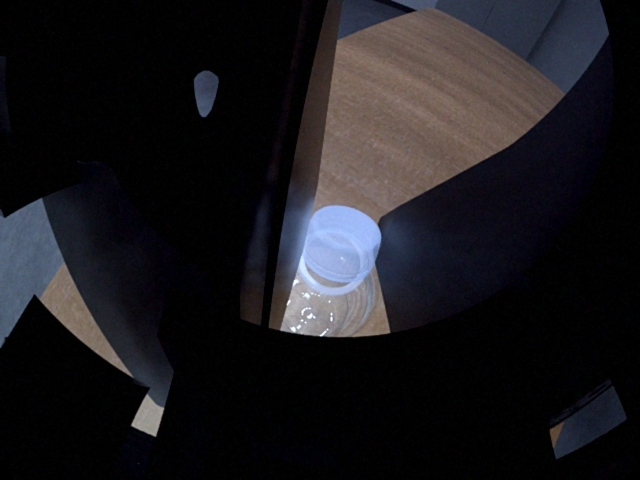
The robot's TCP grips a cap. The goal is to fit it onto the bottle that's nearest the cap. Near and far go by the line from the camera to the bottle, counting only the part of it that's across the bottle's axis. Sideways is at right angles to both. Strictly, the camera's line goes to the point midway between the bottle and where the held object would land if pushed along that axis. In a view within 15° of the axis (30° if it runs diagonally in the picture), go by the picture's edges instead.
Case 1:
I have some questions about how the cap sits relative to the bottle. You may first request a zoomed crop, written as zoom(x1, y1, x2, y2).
zoom(270, 190, 410, 330)
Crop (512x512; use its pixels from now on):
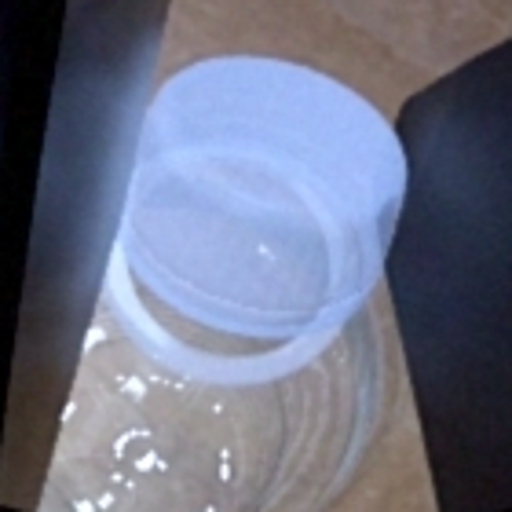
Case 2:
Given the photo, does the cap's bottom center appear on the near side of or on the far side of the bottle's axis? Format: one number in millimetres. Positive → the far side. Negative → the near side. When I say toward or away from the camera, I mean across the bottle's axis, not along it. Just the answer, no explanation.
-0.3
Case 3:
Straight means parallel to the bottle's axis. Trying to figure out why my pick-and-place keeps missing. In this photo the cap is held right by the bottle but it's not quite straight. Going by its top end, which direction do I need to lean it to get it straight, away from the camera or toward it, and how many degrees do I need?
Toward the camera, 25.6°
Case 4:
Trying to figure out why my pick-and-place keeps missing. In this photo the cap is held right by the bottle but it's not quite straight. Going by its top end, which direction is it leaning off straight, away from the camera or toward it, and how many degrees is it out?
Away from the camera, 25.6°
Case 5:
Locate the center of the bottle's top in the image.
(231, 253)
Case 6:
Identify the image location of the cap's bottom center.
(248, 233)
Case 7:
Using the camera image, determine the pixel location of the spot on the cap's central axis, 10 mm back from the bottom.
(273, 159)
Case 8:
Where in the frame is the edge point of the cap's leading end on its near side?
(201, 322)
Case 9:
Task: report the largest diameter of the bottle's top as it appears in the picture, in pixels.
266
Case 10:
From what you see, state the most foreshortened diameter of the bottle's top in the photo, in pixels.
248
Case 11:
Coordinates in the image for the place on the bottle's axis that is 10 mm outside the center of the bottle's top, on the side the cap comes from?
(246, 220)
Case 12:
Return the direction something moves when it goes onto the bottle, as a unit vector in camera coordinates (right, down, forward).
[-0.10, 0.40, 0.91]
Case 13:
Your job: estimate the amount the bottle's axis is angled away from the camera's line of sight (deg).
21.4
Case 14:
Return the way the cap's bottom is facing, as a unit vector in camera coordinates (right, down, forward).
[-0.21, 0.74, 0.64]
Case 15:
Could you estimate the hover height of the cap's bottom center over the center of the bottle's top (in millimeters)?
7.9
